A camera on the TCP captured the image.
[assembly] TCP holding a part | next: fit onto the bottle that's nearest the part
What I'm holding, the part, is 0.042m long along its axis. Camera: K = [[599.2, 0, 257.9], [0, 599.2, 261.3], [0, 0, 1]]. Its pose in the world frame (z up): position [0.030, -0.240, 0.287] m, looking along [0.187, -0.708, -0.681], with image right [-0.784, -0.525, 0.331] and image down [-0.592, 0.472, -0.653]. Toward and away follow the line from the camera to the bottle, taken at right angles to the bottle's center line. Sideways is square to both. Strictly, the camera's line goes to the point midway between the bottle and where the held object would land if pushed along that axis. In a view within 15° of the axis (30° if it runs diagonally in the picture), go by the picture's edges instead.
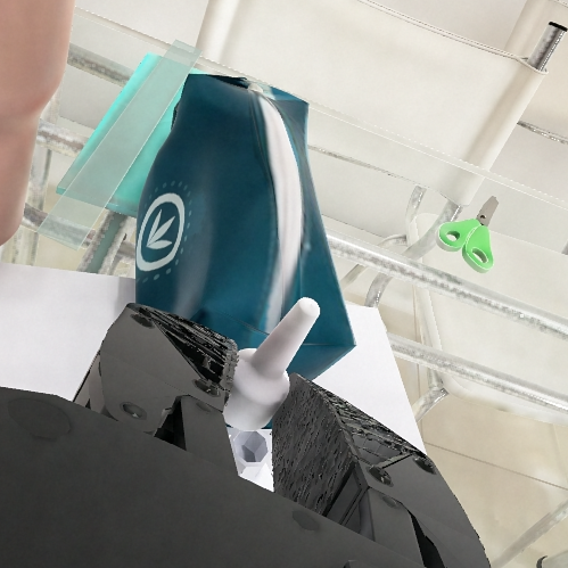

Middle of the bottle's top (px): [250, 445]
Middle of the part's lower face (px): [239, 403]
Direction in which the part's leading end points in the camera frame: [-0.44, 0.71, 0.54]
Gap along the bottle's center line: 0.0236 m
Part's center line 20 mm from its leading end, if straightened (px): [262, 366]
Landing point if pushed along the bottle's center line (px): [216, 440]
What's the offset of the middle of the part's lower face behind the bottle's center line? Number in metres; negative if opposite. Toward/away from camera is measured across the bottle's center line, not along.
-0.0059
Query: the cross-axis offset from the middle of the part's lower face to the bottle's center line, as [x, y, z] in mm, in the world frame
[-9.5, -6.6, 0.0]
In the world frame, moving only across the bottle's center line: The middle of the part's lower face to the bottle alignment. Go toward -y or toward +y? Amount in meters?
0.0066 m -y
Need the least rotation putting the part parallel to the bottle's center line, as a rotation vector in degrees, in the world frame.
[-11, 1, 0]
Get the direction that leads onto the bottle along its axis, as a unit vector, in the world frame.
[0.00, 0.00, -1.00]
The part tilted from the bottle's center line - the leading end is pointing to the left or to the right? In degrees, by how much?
2 degrees left
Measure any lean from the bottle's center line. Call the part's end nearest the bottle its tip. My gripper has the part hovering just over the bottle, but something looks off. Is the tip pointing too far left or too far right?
Too far left.
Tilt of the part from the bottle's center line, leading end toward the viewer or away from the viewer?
Toward
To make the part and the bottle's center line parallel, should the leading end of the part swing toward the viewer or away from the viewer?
Away
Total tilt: 11 degrees
